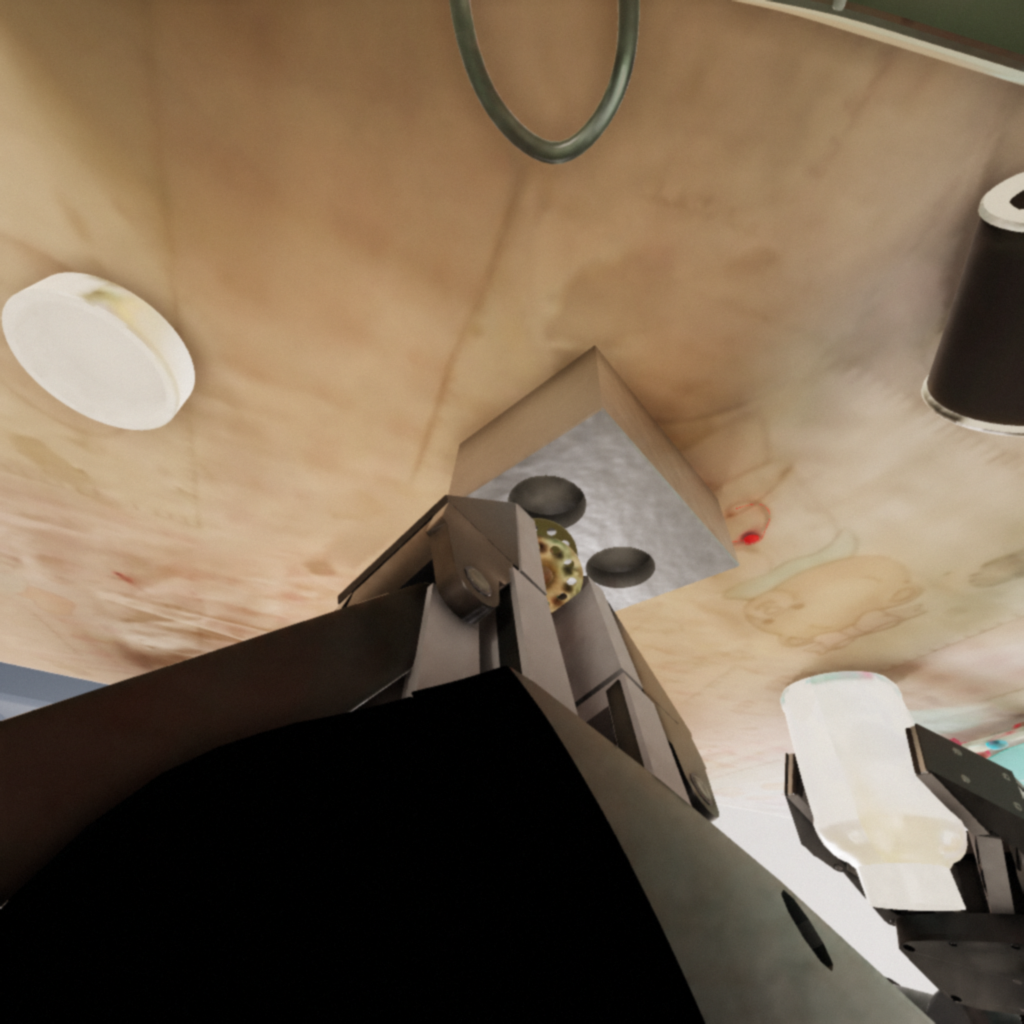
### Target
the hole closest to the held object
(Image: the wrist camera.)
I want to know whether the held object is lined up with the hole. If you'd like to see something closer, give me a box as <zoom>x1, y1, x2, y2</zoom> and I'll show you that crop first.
<zoom>430, 440, 610, 620</zoom>
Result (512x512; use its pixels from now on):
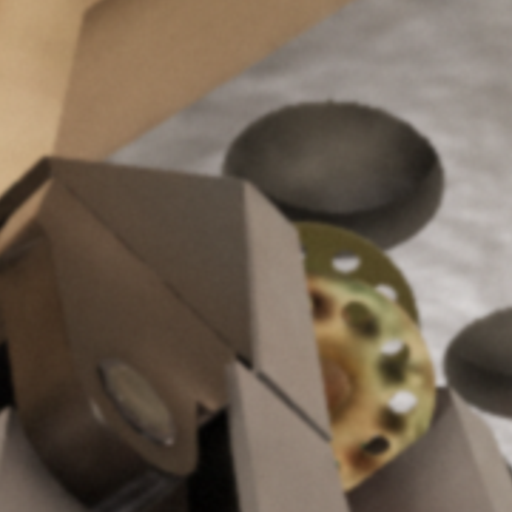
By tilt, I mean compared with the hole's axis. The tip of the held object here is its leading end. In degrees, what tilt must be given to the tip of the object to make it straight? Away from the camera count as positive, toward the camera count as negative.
-25°
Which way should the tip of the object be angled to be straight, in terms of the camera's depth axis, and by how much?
Toward the camera, 25°
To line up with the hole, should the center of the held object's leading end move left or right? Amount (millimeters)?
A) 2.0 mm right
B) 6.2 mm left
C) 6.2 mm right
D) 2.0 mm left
A
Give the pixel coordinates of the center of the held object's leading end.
[306, 327]
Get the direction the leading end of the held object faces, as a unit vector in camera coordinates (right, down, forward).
[0.05, -0.36, 0.93]
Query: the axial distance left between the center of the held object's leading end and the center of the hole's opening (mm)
18.1 mm
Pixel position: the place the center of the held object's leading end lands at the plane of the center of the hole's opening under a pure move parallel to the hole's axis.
[311, 183]
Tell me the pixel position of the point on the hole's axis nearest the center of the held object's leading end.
[329, 328]
